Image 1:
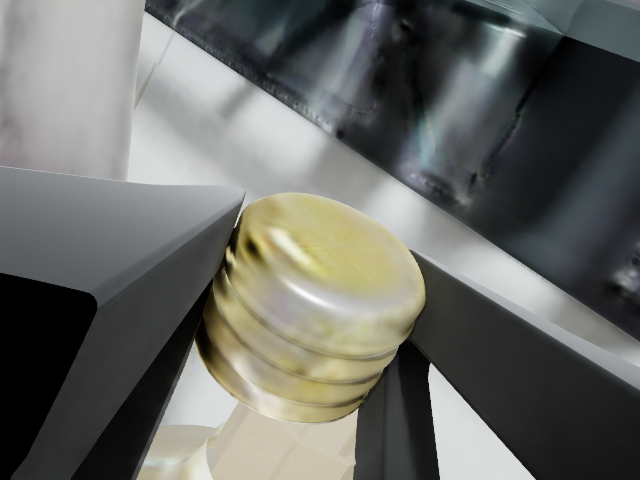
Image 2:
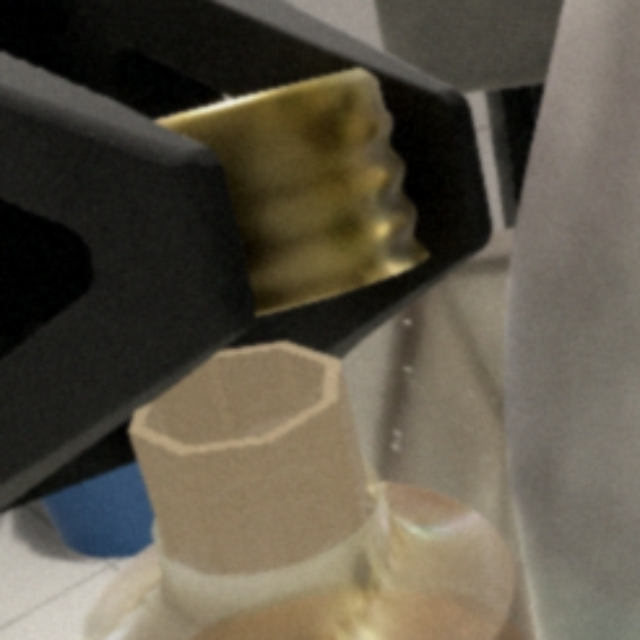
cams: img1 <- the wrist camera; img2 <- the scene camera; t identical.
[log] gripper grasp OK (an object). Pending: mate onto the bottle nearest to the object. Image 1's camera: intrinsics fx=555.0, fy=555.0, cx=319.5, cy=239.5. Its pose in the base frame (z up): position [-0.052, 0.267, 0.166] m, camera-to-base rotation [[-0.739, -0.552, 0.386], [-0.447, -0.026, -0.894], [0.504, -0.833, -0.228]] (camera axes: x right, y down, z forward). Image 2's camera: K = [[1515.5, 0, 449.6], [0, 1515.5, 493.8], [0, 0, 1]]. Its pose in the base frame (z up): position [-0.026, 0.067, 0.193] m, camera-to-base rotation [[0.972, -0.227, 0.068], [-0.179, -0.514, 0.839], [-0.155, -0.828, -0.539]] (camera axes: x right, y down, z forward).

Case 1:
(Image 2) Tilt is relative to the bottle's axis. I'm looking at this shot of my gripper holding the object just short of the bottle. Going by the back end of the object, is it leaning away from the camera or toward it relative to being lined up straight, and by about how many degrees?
Away from the camera, 18°
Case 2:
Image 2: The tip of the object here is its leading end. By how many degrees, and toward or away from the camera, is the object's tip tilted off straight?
18 degrees, toward the camera.
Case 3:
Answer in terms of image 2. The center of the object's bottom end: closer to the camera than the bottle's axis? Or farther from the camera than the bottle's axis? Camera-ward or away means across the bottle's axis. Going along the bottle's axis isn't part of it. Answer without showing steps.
Farther
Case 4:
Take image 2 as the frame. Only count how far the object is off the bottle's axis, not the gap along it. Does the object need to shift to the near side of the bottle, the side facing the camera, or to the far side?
near
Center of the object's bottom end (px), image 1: (286, 344)
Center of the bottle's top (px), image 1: (317, 409)
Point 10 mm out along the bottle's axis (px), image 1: (353, 355)
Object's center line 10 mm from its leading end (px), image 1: (312, 292)
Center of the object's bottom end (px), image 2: (294, 289)
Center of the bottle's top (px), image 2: (237, 394)
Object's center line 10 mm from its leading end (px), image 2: (265, 184)
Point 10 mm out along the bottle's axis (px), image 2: (211, 299)
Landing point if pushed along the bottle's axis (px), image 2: (309, 353)
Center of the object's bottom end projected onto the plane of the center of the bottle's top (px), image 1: (262, 382)
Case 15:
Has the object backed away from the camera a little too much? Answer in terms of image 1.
No
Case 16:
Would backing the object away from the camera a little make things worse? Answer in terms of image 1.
No
